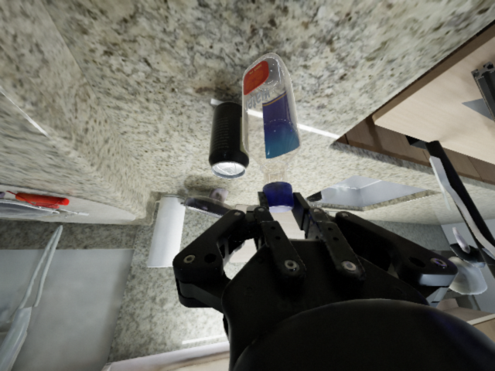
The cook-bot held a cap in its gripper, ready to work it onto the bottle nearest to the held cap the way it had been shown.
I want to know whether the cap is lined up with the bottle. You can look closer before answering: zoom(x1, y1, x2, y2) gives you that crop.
zoom(230, 160, 330, 260)
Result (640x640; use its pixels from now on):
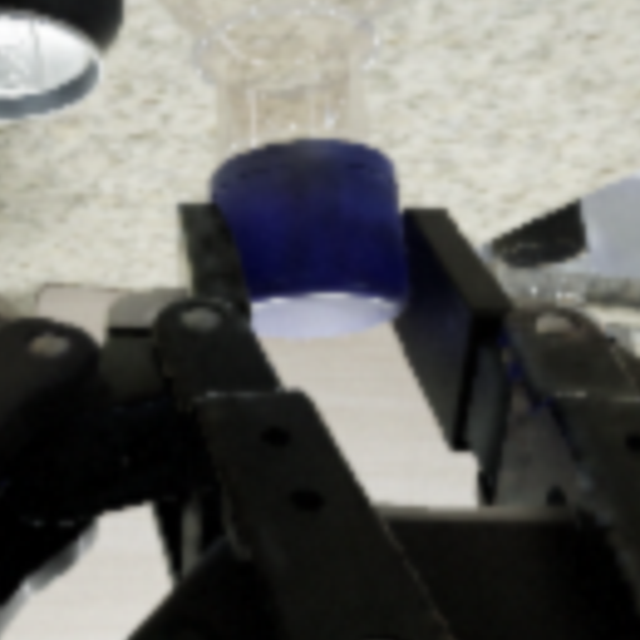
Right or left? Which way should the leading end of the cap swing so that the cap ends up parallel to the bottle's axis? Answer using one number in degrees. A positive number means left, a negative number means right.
0
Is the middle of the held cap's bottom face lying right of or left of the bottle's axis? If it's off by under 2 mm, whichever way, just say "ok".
ok
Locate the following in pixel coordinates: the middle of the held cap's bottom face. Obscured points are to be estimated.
(300, 178)
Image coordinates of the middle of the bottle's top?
(294, 156)
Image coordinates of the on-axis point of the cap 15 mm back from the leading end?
(308, 265)
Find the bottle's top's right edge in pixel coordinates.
(372, 149)
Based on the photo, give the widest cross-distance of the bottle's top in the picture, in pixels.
153
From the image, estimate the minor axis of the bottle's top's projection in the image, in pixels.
59
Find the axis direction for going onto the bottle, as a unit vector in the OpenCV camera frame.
[-0.01, -0.92, 0.39]
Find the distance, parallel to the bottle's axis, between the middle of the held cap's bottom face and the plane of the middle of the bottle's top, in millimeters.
4.3 mm
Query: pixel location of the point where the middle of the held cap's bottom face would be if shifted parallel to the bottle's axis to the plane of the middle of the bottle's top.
(298, 154)
